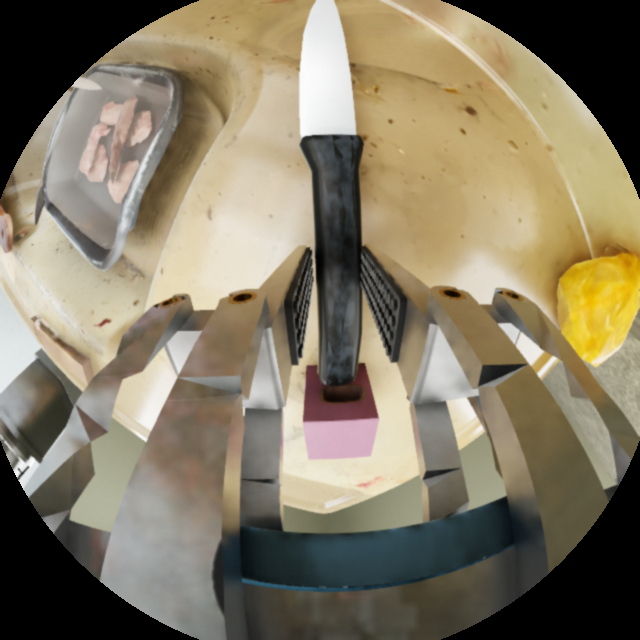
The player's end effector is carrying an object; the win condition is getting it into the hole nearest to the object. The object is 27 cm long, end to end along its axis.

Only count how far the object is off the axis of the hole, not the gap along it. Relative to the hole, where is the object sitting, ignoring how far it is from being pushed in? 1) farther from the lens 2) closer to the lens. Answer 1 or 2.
1
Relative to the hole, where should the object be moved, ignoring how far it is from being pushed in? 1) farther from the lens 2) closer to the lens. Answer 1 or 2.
2
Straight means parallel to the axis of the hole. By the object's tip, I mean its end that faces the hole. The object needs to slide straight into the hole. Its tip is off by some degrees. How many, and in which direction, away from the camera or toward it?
2 degrees, away from the camera.
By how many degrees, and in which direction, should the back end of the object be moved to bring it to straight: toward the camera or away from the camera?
2°, away from the camera
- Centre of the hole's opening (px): (342, 393)
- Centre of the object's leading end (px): (337, 381)
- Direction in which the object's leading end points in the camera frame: [0.04, 0.88, 0.47]
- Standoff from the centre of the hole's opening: 3.4 mm
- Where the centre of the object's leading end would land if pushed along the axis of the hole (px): (337, 385)
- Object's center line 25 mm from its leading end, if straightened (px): (337, 352)
